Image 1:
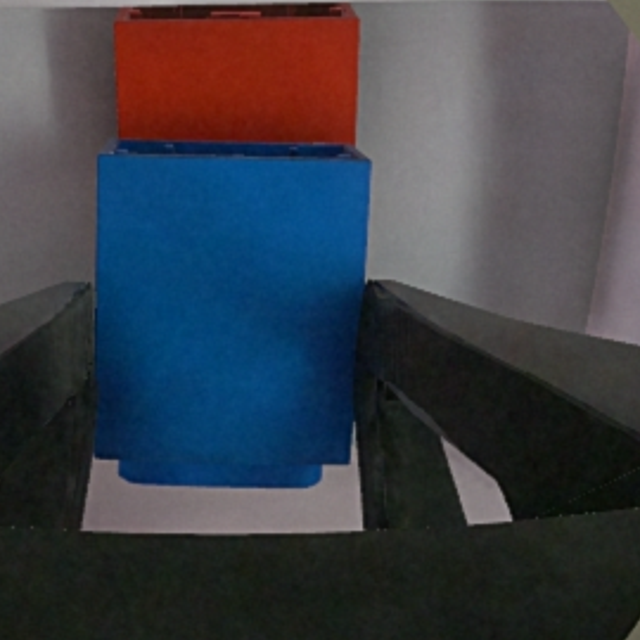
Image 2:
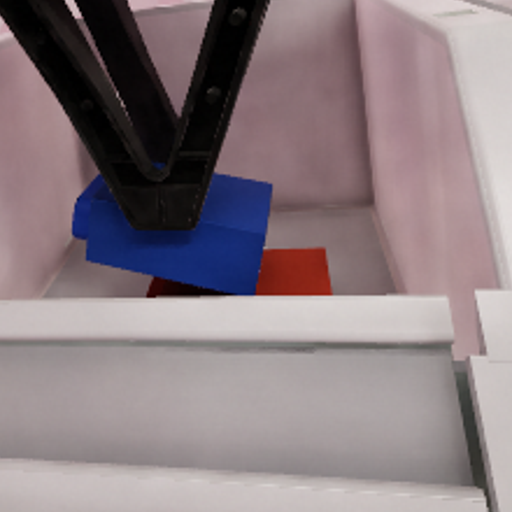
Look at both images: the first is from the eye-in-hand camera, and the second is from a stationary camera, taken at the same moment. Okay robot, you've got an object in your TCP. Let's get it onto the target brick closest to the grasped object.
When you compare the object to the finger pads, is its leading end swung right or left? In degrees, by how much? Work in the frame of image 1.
0°
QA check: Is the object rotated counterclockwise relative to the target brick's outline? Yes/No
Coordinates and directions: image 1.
No
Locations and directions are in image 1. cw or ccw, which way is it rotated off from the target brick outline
cw
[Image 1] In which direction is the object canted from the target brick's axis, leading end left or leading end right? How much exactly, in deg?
Left, 1°
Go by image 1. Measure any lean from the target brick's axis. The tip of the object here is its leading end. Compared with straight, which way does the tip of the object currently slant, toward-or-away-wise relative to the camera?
Away from the camera
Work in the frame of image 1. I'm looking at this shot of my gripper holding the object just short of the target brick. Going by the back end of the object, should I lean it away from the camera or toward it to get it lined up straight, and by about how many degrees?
Away from the camera, 14°
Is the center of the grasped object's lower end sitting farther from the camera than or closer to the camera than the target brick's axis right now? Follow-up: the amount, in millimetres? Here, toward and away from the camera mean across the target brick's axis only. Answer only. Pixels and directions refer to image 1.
Farther, 15.0 mm
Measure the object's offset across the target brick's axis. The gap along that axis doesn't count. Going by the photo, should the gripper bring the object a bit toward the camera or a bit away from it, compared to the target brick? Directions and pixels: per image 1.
A bit toward the camera, 15.0 mm.
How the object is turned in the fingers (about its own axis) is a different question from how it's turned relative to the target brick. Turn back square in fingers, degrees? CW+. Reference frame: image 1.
-2°
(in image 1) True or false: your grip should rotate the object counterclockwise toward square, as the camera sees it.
True
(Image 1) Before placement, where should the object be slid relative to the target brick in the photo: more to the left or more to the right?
It should be slid more to the right.
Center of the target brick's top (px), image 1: [237, 160]
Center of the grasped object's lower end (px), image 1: [226, 284]
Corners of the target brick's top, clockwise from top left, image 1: [111, 20], [362, 17], [349, 285], [122, 287]
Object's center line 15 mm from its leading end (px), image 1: [229, 316]
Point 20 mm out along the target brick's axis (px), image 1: [242, 225]
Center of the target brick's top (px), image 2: [244, 277]
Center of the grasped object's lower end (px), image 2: [179, 250]
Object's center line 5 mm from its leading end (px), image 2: [181, 231]
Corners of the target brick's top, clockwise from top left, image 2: [173, 251], [326, 246], [335, 310], [152, 312]
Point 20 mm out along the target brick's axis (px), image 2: [236, 198]
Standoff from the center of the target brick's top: 6.8 mm
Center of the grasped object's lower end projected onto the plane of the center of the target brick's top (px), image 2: [182, 275]
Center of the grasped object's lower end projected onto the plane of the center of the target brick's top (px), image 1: [225, 260]
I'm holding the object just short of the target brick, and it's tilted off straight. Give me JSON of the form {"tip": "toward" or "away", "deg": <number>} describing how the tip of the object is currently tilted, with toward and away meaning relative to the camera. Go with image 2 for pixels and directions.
{"tip": "away", "deg": 3}
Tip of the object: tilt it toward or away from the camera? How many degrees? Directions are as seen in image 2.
Toward, 3°
